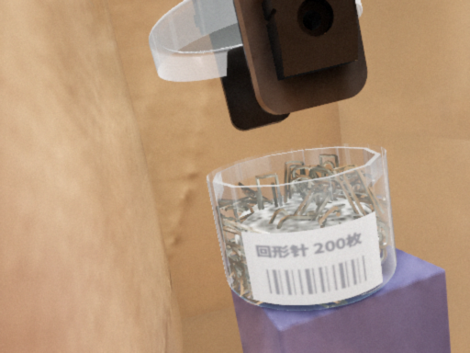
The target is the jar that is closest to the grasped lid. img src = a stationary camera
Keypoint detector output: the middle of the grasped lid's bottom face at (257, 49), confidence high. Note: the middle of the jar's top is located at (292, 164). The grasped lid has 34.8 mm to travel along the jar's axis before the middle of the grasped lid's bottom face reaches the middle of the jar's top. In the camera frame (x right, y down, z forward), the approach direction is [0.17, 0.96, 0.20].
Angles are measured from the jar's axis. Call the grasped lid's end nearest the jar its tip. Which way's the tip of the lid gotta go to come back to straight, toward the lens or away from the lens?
Away
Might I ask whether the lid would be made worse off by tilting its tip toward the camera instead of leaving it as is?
Yes
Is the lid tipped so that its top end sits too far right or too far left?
left
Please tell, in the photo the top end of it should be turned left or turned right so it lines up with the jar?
right
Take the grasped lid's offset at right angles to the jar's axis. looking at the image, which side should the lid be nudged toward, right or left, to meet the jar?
right
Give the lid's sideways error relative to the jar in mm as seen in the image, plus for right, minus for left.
-5.2 mm
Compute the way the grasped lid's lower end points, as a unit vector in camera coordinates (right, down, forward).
[0.27, 0.96, 0.09]
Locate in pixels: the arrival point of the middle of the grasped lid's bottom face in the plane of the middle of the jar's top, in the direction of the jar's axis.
(276, 169)
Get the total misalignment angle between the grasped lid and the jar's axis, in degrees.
8 degrees
